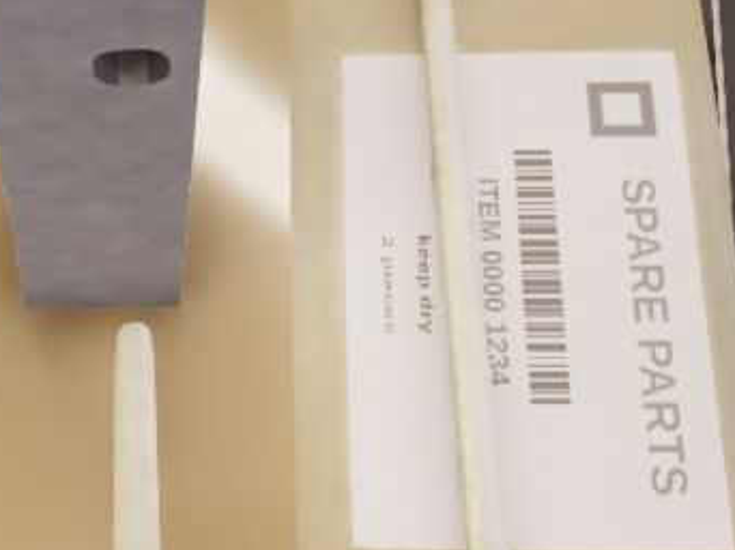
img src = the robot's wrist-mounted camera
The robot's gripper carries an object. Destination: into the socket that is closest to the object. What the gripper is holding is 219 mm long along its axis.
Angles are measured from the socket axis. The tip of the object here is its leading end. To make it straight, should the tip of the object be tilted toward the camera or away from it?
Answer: The tip should be tilted 15° toward the camera.
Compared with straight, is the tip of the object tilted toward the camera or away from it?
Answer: The tip is tilted 15° away from the camera.
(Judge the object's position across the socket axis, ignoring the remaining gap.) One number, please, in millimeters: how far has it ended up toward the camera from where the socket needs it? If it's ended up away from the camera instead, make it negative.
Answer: +2 mm
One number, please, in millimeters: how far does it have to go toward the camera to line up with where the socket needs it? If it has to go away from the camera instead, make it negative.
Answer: -2 mm
